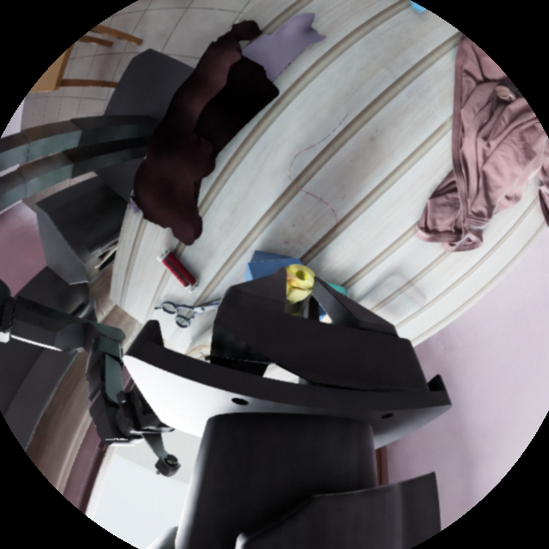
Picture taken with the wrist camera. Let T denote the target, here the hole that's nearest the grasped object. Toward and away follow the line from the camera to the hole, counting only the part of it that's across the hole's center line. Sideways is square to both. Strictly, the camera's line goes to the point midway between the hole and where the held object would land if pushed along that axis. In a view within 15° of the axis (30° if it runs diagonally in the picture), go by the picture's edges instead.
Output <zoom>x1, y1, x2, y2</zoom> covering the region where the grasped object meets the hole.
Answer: <zoom>230, 240, 330, 340</zoom>
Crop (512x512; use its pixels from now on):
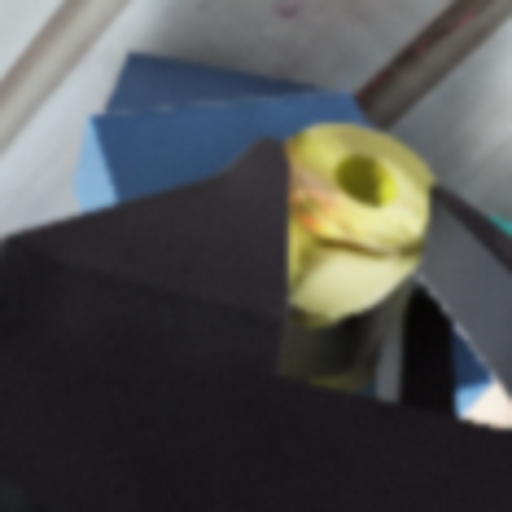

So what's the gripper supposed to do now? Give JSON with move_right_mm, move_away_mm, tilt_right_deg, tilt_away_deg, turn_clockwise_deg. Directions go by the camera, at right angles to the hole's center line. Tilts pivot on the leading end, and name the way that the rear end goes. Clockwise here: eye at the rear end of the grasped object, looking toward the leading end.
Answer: {"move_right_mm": -0.6, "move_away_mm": 0.3, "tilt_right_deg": -1, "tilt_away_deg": -5, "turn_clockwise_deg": 0}
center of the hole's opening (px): (296, 296)
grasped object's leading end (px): (304, 289)
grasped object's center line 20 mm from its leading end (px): (358, 195)
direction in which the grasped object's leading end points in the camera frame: [-0.29, 0.66, 0.70]
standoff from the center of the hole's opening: 2.7 mm
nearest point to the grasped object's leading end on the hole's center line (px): (301, 285)
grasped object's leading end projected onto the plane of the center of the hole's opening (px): (299, 299)
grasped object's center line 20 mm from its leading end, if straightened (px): (351, 202)
